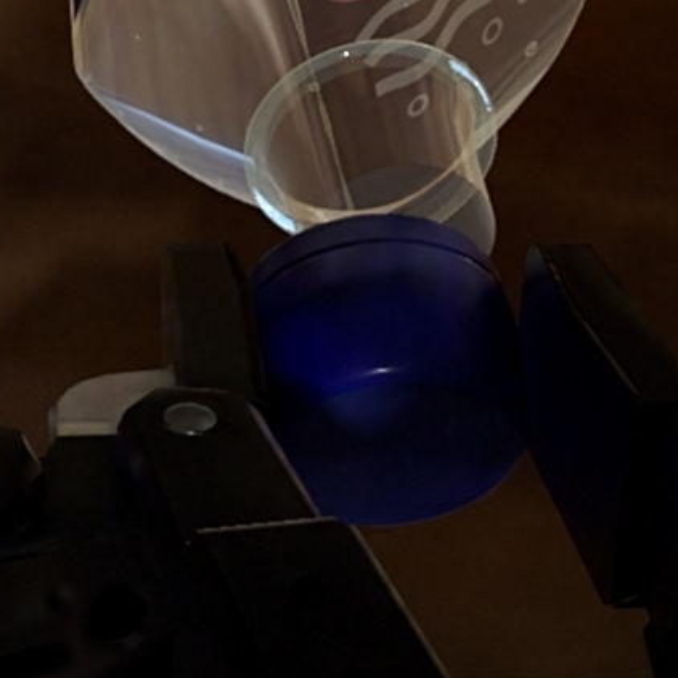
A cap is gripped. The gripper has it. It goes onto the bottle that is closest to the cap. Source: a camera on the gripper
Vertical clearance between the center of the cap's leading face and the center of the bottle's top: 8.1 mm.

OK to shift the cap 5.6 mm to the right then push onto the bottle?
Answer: No. Swing the cap's rear end 4.6 deg to the right and 6.3 deg nearer to the camera, pivoting on its leading end. Then make that move, and push it straight on.
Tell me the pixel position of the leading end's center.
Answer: (366, 300)
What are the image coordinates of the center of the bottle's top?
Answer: (400, 242)
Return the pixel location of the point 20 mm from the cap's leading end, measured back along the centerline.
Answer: (390, 444)
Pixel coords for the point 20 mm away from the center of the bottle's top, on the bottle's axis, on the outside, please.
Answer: (437, 360)
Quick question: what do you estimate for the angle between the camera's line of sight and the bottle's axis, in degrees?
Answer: 41.6 deg
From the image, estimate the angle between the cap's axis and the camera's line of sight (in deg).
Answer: 49.9 deg
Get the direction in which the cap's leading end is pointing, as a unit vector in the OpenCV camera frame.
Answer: [-0.01, -0.71, 0.70]
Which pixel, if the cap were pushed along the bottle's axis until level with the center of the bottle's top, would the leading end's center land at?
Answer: (353, 254)
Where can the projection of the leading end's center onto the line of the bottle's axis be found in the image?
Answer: (414, 288)
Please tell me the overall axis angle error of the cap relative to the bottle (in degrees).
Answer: 7.8 deg
